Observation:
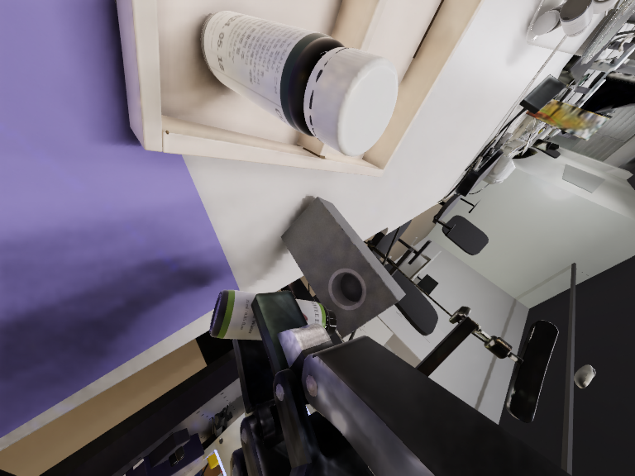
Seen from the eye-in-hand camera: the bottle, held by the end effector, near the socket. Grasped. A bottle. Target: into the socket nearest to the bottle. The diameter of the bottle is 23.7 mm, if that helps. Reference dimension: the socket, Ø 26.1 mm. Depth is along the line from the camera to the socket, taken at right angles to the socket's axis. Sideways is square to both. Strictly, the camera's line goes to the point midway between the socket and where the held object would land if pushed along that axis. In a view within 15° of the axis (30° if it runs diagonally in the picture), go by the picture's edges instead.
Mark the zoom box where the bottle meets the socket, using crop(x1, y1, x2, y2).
crop(180, 230, 420, 470)
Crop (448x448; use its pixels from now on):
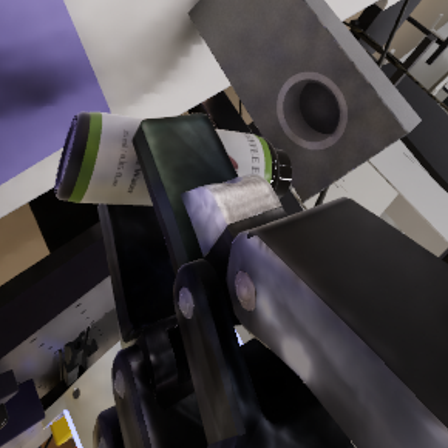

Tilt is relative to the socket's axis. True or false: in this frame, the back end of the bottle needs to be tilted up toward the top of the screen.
False

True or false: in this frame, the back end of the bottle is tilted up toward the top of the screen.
True
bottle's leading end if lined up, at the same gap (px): (277, 121)
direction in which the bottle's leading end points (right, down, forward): [0.85, 0.27, 0.46]
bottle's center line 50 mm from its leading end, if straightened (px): (179, 231)
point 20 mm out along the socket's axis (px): (288, 117)
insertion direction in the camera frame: [0.53, 0.07, 0.84]

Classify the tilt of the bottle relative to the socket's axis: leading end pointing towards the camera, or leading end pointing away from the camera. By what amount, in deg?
towards, 19 deg

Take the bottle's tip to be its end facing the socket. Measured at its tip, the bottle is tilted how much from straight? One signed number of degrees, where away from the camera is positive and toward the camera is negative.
-19°
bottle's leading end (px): (278, 173)
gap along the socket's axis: 28.9 mm
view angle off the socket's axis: 26 deg
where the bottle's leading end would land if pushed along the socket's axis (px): (311, 153)
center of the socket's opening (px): (310, 110)
